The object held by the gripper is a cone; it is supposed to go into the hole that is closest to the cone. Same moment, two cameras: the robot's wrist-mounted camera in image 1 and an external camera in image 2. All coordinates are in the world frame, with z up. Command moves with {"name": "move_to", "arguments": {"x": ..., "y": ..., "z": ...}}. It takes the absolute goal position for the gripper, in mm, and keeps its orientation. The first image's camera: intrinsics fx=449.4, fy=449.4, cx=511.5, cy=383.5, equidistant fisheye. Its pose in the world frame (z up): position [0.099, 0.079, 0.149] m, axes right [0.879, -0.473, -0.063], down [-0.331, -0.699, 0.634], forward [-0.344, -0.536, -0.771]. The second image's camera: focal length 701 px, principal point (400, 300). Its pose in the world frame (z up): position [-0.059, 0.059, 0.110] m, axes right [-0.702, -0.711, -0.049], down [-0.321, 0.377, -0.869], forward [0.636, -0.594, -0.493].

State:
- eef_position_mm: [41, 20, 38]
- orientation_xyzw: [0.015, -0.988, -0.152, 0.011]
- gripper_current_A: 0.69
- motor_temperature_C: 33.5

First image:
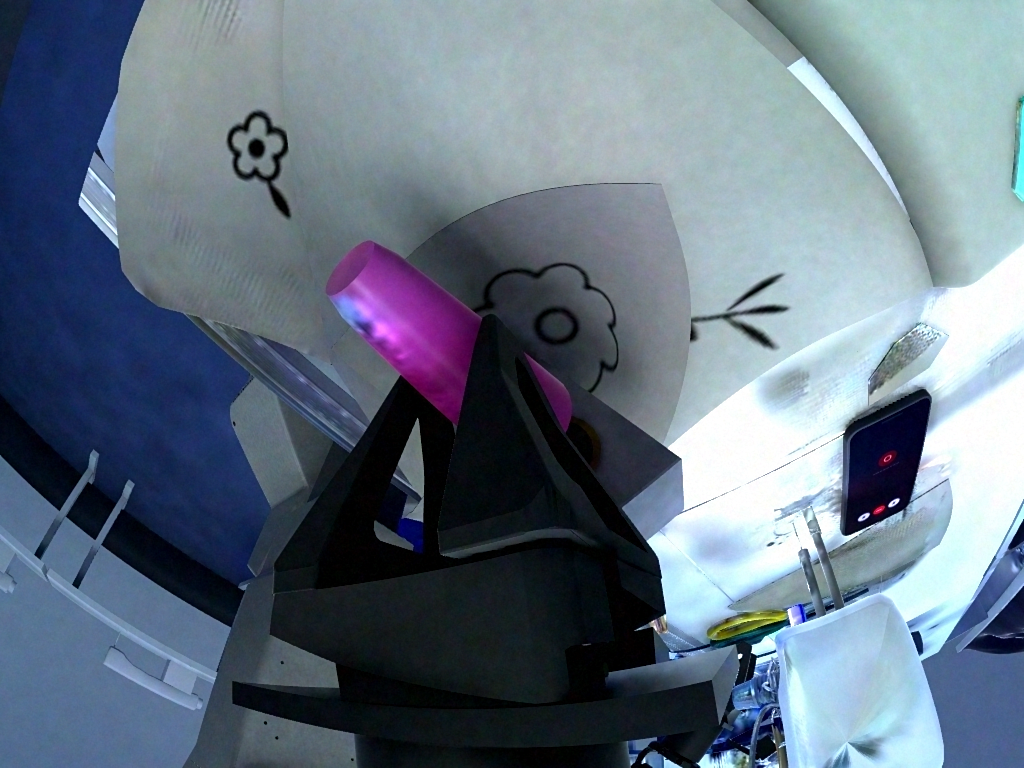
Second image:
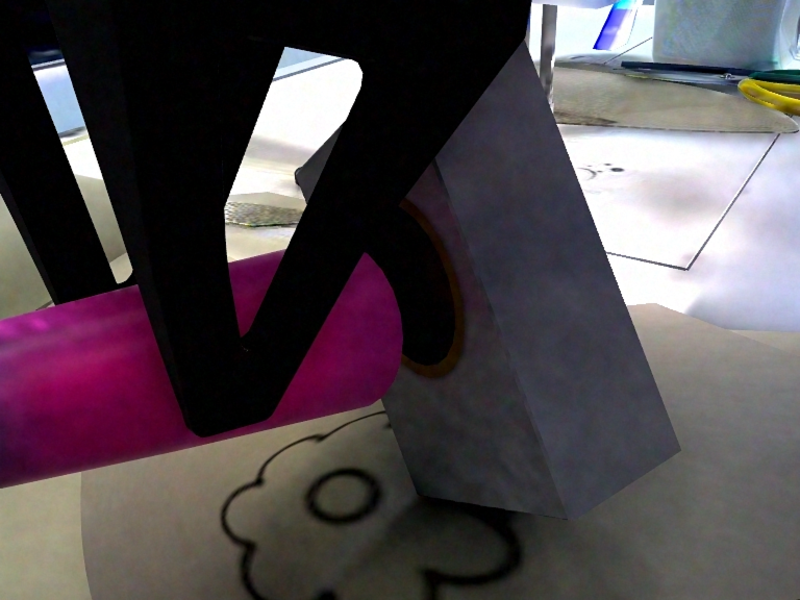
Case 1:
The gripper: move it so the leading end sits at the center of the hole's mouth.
{"name": "move_to", "arguments": {"x": 40, "y": 2, "z": 41}}
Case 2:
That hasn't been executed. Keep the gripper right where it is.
{"name": "move_to", "arguments": {"x": 41, "y": 20, "z": 38}}
